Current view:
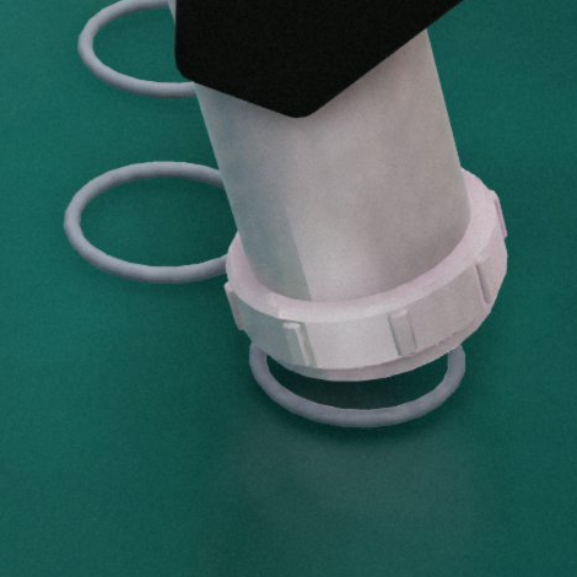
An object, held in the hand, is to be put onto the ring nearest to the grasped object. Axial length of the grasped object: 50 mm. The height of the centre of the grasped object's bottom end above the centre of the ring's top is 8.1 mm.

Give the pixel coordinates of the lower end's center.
(379, 309)
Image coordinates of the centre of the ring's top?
(357, 351)
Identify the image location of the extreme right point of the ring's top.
(466, 357)
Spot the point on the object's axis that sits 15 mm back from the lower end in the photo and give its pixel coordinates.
(348, 198)
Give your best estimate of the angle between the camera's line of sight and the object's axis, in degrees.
55°
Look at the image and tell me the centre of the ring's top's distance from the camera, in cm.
36.1 cm
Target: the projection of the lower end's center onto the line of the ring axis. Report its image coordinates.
(360, 292)
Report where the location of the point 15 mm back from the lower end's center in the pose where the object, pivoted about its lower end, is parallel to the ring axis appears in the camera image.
(385, 194)
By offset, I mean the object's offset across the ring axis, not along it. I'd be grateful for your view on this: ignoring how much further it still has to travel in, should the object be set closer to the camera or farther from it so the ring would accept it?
farther
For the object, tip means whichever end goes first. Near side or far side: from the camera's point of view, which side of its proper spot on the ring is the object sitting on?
Near side
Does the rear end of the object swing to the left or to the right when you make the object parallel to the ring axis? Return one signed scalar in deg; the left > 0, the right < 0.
-15
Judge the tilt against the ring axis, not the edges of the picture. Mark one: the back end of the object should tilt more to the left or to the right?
right
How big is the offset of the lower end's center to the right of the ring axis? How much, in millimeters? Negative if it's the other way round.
2
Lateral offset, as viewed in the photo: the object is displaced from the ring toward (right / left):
Right
